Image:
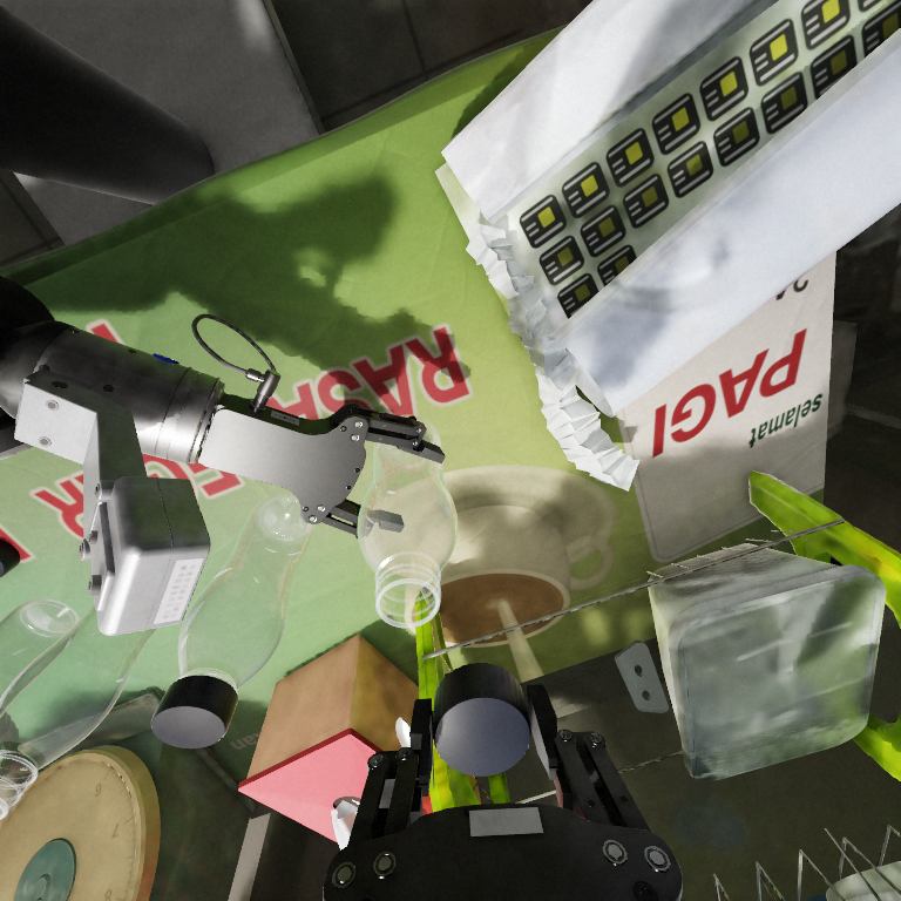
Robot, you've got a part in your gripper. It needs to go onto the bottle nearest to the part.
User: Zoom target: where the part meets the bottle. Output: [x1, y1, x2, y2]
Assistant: [330, 530, 590, 790]
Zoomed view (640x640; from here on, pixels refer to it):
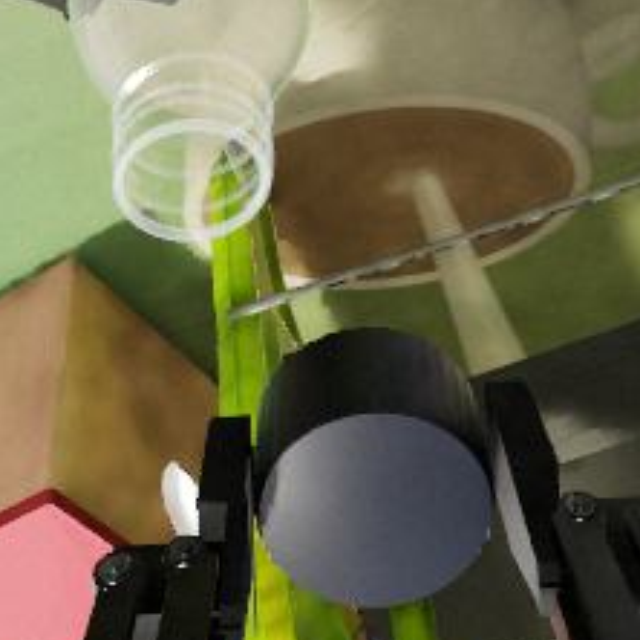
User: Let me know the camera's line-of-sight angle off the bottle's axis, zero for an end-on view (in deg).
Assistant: 45.6 degrees
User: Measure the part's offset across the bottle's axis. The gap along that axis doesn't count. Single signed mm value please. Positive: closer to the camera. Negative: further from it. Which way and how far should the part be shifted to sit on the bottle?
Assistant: 18.9
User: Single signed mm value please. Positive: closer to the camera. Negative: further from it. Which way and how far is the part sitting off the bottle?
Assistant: -18.9
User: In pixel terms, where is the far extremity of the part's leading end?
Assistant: x=371, y=516
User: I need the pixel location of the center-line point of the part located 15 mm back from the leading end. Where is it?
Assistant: x=374, y=497
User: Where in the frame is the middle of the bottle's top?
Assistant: x=193, y=185
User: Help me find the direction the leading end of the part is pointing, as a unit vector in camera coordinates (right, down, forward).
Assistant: [-0.02, -0.20, 0.98]
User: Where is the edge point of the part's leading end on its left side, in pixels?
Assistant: x=255, y=432
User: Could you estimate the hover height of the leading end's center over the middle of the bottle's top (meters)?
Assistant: 0.0424 m
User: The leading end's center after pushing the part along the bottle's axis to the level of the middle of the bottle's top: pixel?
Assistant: x=334, y=233
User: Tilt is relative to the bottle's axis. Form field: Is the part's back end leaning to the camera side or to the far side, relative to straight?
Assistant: The back end leans 13.3° to the camera side.
